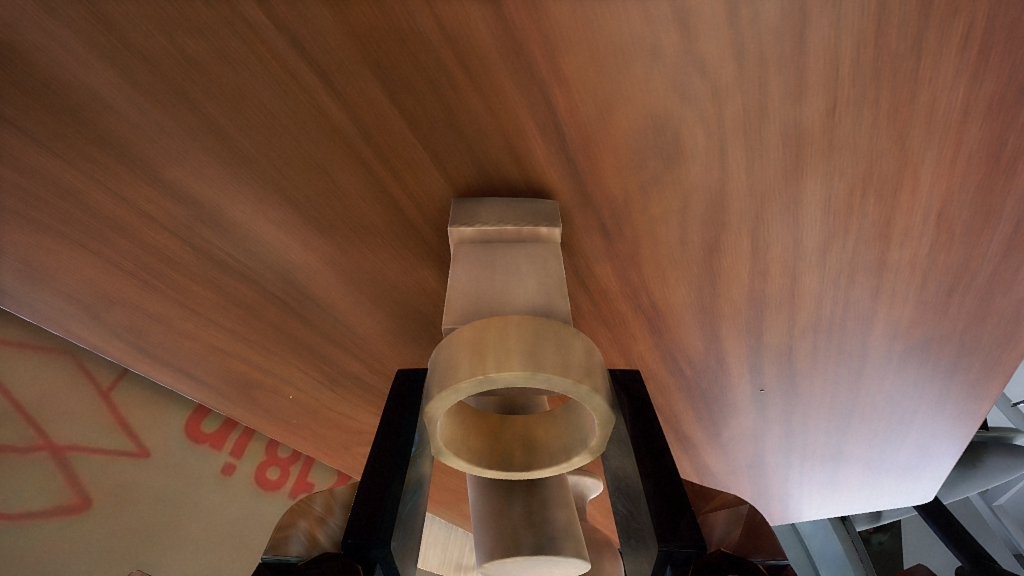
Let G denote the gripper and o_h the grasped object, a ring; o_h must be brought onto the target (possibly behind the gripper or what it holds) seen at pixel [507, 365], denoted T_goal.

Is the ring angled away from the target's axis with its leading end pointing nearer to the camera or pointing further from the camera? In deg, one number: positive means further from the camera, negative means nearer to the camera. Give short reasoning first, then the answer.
If it were straight, the ring would be seen about 57° from end-on
It's seen about 53° from end-on
Its rear end leans 57 - 53 = 4° nearer to the camera, so its leading end points further from the camera
Final answer: 4

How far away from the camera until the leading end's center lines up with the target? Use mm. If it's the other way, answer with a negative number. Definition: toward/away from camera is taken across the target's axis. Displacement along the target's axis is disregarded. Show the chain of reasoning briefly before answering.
Leading end at [516, 374], target at [507, 365]
Gap along the axis ≈ 2.5 mm
Pushed straight on, it lands at [515, 365]
Its miss has a component of 0.2 px further from the camera
Scale that way ≈ 2.43 px/mm
Offset = 0.2 / 2.43 = 0.1 mm
Final answer: -0.1

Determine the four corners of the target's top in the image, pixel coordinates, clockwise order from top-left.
[439, 328], [573, 325], [562, 396], [453, 398]

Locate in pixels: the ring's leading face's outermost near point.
[515, 312]

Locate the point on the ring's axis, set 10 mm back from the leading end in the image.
[516, 412]

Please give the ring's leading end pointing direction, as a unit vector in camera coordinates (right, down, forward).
[-0.01, -0.66, 0.76]

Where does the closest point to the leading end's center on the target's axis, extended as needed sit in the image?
[507, 374]
